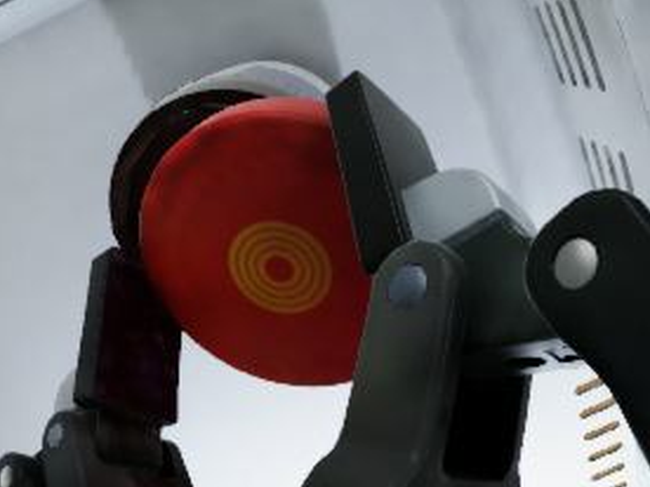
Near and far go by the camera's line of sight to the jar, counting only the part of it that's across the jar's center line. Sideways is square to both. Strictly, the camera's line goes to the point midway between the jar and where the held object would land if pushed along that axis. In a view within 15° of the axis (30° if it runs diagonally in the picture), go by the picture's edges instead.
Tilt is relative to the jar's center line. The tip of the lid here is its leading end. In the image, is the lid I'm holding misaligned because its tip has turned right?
Yes
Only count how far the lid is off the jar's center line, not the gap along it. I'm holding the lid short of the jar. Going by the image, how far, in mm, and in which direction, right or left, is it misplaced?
17.2 mm, right
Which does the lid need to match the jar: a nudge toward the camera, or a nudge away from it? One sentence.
It needs a nudge away from the camera.
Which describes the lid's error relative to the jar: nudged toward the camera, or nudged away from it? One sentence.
It's nudged toward the camera.
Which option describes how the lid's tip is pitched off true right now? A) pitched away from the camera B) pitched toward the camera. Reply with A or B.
B
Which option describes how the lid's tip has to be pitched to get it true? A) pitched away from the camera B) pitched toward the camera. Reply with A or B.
A
